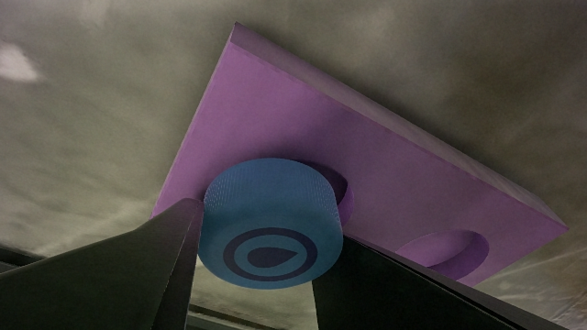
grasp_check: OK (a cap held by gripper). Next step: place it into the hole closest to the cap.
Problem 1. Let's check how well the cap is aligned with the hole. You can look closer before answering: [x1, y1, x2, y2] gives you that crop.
[100, 0, 400, 300]
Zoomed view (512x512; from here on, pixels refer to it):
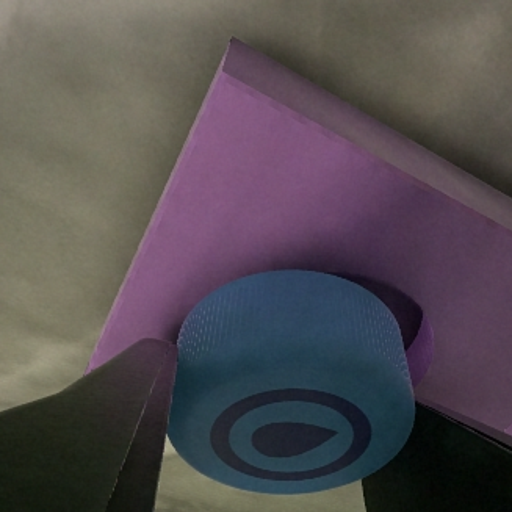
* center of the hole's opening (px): [324, 358]
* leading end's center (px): [291, 356]
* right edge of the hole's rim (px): [433, 352]
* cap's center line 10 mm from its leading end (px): [291, 412]
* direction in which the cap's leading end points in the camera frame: [-0.06, -0.64, 0.76]
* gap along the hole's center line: 3.1 mm
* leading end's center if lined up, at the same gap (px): [326, 373]
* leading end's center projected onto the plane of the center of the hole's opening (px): [291, 341]
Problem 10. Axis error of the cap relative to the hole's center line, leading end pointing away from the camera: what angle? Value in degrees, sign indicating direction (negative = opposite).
-1
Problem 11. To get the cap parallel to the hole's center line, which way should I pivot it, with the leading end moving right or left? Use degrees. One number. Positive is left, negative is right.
0
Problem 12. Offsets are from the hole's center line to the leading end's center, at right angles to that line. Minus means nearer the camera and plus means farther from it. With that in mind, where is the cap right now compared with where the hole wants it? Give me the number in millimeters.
-4.3 mm
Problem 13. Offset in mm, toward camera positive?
4.3 mm
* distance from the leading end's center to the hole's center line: 6.7 mm
